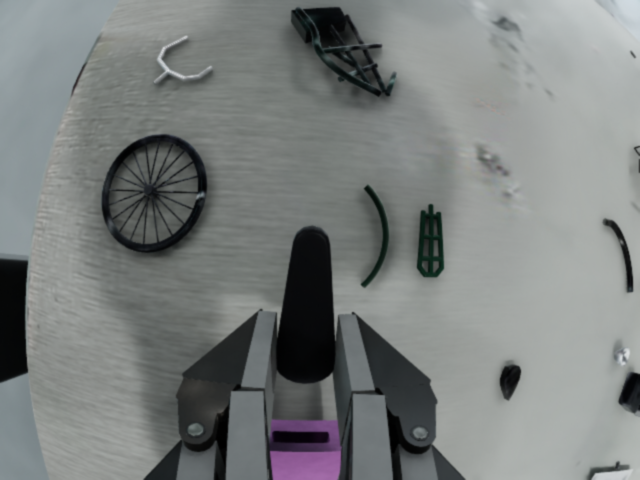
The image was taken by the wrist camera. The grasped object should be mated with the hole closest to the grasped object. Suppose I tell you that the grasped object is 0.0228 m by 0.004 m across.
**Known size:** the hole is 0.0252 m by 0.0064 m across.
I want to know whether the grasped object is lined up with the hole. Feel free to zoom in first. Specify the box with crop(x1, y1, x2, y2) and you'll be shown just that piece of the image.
crop(190, 160, 510, 480)
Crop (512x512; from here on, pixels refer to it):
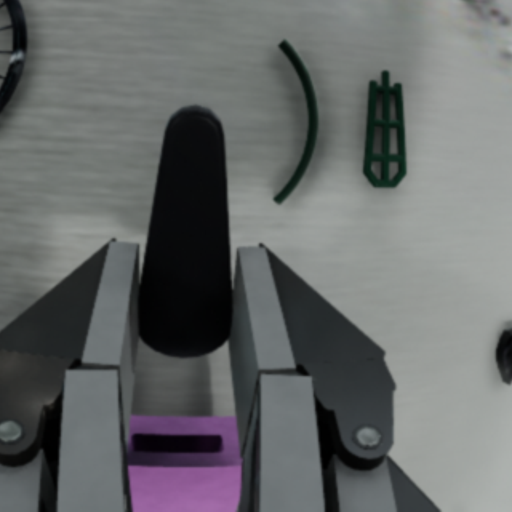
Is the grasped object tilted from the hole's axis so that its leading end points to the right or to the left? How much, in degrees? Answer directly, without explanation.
1° right
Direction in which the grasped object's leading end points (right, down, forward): [-0.06, 0.92, 0.39]
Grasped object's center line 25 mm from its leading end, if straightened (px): (189, 275)
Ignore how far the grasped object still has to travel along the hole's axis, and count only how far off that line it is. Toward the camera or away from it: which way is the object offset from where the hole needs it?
Away
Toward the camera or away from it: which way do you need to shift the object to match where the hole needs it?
Toward
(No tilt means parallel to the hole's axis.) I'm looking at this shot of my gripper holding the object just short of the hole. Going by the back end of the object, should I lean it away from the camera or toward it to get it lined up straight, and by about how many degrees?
Away from the camera, 4°
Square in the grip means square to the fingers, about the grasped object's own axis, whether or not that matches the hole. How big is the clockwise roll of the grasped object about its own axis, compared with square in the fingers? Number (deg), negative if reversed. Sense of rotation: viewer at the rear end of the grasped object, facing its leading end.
1
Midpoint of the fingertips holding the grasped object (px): (185, 296)
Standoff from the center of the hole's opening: 29.2 mm
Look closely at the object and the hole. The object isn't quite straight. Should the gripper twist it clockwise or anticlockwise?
anticlockwise
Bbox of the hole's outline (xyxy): [130, 433, 224, 452]
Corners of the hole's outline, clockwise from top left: (131, 433), (221, 434), (224, 452), (130, 451)
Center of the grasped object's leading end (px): (182, 353)
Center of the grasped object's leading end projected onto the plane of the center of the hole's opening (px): (177, 422)
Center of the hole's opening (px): (177, 443)
